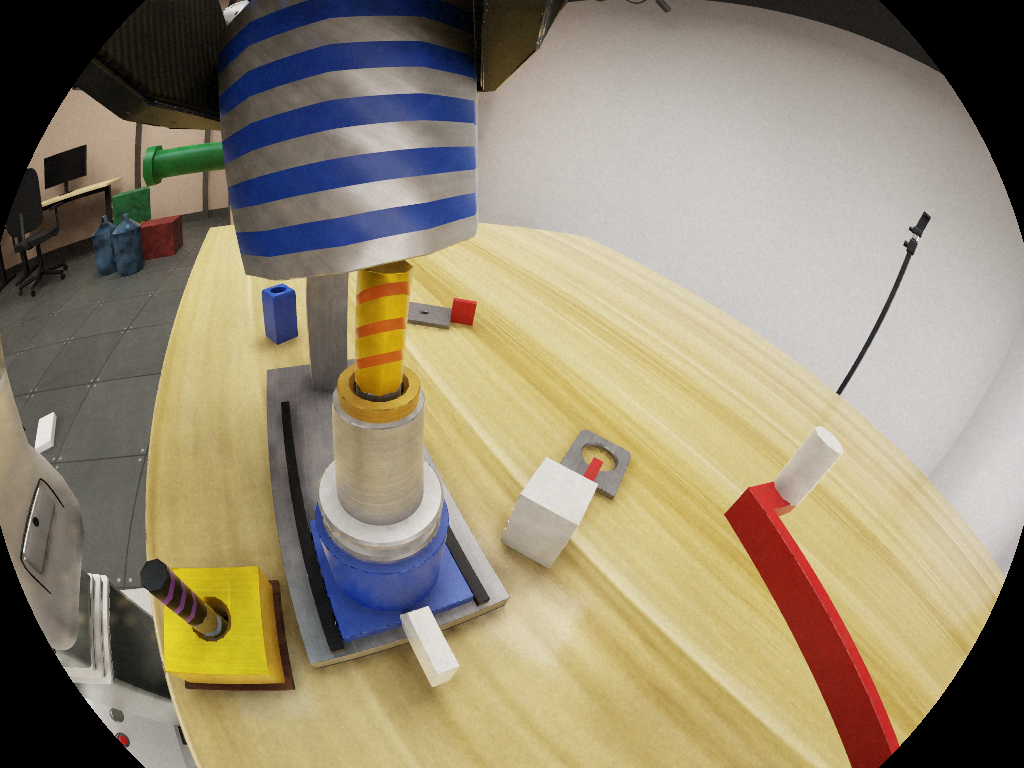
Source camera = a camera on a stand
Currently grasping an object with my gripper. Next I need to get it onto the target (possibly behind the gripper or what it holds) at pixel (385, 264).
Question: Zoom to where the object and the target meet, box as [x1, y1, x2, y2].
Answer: [190, 30, 530, 370]
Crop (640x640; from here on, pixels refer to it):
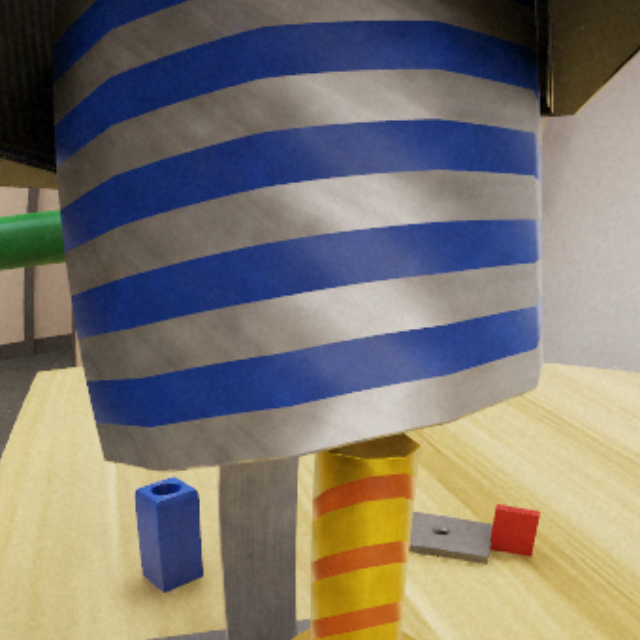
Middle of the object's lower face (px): [322, 391]
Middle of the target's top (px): [368, 441]
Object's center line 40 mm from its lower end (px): [299, 22]
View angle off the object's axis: 79°
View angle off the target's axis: 72°
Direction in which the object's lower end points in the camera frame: [-0.01, 0.81, 0.59]
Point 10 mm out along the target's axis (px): [378, 356]
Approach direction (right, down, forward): [-0.23, 0.80, 0.55]
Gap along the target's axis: 6.7 mm
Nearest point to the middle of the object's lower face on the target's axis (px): [375, 385]
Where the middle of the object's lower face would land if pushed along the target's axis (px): [317, 450]
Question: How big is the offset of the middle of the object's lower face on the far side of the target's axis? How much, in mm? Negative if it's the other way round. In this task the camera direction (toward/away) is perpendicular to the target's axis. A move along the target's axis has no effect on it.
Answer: -3.9
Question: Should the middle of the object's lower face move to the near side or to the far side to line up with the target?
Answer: Far side
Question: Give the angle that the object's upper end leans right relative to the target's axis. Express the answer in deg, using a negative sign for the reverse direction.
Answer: -12
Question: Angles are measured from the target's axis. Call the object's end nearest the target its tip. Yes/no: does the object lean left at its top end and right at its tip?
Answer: yes
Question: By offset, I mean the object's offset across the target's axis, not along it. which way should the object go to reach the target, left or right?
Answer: right
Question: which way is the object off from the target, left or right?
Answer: left
